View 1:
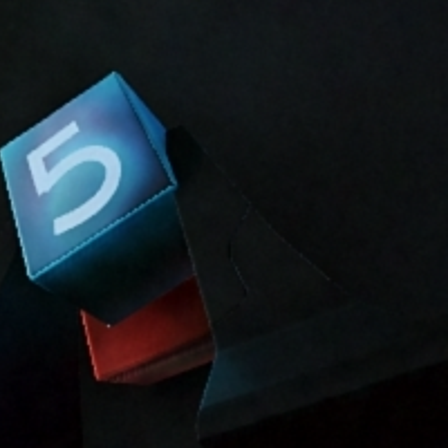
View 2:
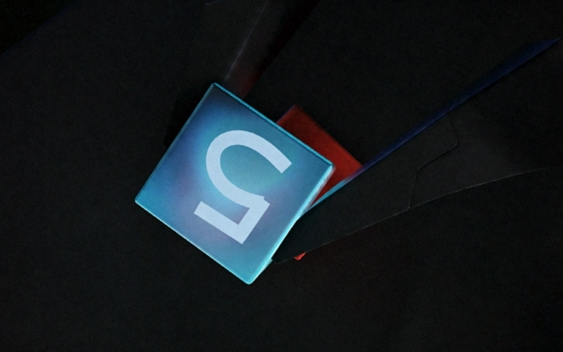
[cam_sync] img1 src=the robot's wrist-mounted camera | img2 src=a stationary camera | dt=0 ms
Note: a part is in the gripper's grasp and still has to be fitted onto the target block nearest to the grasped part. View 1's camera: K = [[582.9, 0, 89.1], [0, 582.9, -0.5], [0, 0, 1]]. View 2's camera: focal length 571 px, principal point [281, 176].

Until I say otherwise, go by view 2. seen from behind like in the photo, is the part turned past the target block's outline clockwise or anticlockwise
anticlockwise
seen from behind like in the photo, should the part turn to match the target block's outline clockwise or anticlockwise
clockwise
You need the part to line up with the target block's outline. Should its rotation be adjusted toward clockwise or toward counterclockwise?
It should be adjusted toward clockwise.
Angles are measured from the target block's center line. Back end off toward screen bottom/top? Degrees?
Toward screen bottom, 8°
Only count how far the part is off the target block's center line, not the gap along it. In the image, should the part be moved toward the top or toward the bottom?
Top
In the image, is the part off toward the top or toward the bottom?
Bottom
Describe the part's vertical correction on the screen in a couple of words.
Move it up
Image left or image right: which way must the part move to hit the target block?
Image right
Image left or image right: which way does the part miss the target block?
Image left
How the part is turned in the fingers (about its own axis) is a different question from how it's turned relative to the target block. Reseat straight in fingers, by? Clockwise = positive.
+11°
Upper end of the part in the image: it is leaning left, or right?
left
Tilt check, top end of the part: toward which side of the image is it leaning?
Left
